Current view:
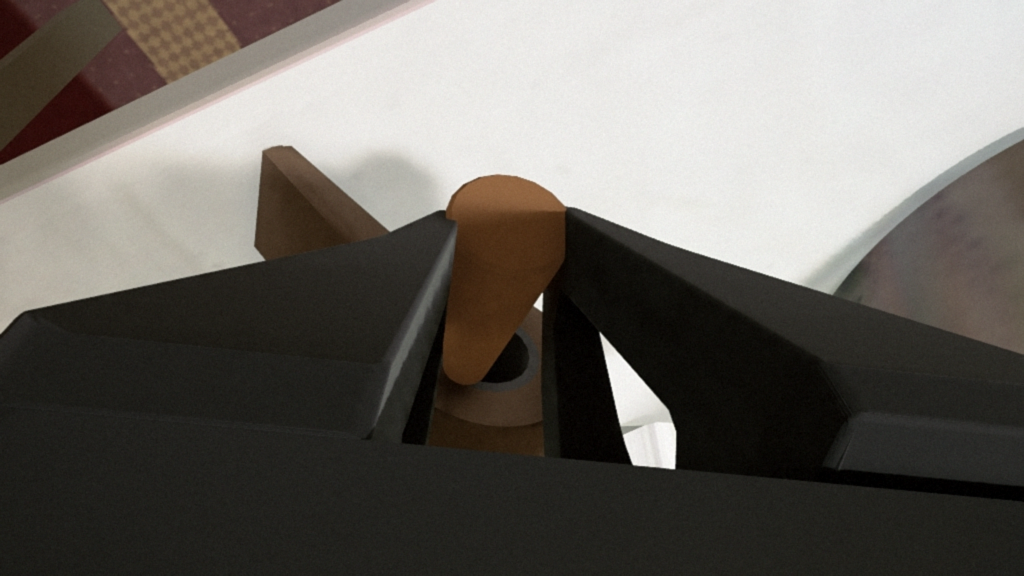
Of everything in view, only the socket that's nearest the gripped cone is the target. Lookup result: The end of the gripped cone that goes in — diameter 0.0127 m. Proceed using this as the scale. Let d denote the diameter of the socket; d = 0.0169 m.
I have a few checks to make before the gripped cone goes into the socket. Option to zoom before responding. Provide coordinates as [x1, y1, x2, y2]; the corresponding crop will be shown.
[270, 70, 740, 540]
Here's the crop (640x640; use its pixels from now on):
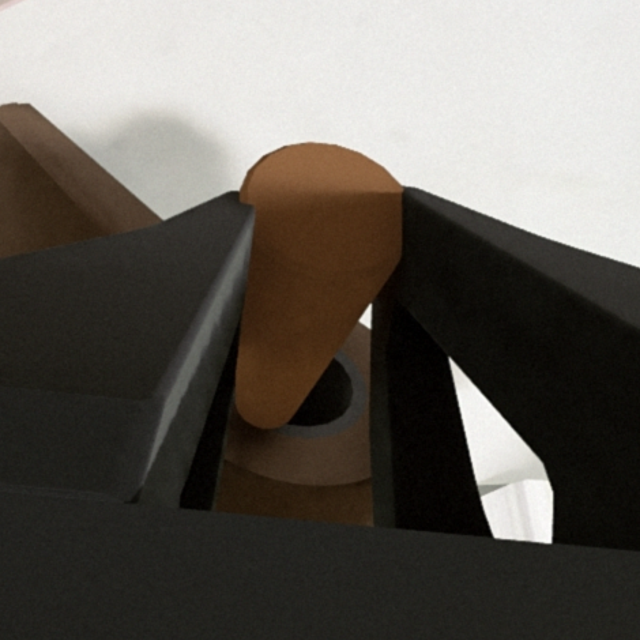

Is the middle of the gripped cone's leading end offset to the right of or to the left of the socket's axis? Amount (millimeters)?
Left, 2 mm

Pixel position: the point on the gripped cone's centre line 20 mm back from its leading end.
x=292, y=319

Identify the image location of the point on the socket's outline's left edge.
x=231, y=358

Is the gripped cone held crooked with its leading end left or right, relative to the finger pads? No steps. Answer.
Left

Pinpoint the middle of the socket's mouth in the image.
x=292, y=379

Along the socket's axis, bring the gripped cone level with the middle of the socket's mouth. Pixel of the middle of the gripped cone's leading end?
x=261, y=413

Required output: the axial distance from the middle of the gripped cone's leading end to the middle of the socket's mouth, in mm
1 mm

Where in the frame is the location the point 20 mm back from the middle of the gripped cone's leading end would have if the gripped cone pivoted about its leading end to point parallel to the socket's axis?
x=305, y=286

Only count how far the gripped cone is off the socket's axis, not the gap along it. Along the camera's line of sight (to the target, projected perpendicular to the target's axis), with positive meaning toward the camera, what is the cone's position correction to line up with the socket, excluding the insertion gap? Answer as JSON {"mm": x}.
{"mm": -8}

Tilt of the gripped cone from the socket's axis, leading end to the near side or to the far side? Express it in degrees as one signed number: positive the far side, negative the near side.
16

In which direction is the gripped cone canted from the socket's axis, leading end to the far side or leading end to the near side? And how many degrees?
Far side, 16 degrees

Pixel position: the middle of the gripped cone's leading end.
x=264, y=406

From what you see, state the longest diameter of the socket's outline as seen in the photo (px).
126 px

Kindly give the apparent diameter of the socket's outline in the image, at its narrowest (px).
84 px

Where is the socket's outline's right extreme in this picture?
x=352, y=400
